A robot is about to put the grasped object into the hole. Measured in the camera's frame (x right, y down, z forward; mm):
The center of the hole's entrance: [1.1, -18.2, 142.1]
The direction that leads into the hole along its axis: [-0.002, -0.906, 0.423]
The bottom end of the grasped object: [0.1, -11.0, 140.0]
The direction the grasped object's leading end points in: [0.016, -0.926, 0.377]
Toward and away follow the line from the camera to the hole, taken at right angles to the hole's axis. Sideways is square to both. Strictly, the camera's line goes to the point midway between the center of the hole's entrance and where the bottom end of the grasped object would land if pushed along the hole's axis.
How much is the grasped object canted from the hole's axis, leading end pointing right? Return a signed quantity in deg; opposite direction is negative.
+1.0

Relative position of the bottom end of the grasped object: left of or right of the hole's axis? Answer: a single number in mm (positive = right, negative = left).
-1

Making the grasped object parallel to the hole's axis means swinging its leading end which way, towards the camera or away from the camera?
away

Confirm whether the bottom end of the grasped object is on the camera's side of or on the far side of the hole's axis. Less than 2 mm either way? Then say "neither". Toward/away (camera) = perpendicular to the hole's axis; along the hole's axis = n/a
neither
